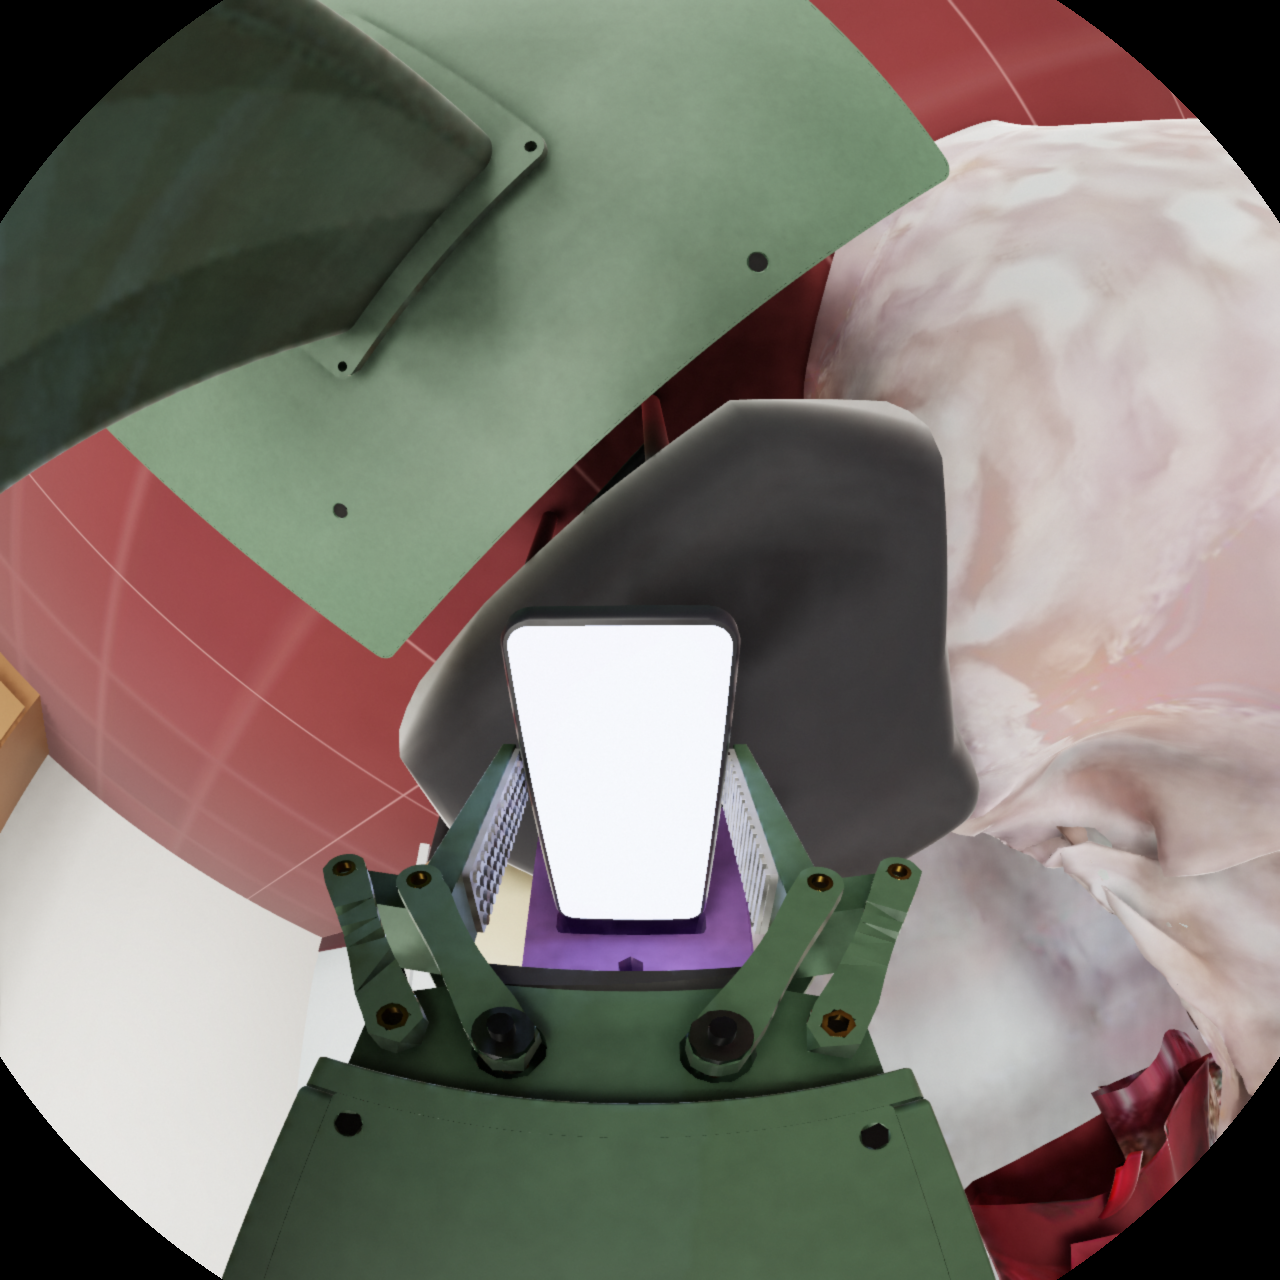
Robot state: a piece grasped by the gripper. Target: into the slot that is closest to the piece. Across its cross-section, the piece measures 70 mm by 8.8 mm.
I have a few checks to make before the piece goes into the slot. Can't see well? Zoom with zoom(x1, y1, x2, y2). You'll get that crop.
zoom(320, 440, 830, 950)
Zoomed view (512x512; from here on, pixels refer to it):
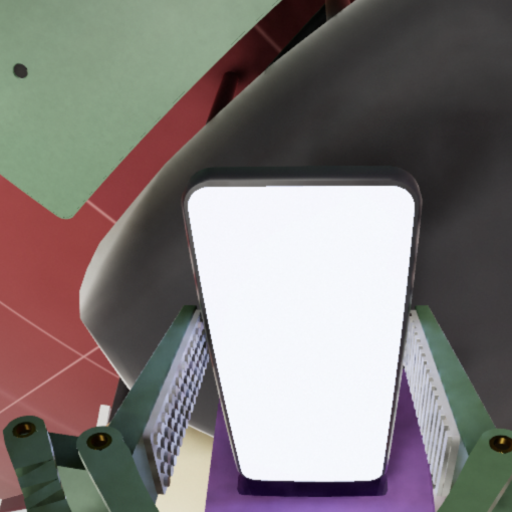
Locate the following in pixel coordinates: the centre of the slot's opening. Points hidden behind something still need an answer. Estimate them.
[312, 484]
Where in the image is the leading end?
[312, 476]
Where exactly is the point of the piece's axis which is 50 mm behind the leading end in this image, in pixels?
[309, 417]
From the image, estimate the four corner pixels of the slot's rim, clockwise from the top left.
[238, 470], [386, 471], [388, 495], [236, 494]
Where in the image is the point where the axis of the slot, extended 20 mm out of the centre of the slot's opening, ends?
[311, 469]
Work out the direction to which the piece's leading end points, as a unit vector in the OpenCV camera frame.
[0.01, 0.86, 0.50]
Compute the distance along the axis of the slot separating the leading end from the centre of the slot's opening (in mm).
11.4 mm
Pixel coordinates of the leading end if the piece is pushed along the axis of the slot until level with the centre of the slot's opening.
[312, 484]
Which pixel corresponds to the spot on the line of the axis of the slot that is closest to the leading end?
[311, 476]
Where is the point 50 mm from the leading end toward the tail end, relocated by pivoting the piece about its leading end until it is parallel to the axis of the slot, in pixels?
[309, 431]
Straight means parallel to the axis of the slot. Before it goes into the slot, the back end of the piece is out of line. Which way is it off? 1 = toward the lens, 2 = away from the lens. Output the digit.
2
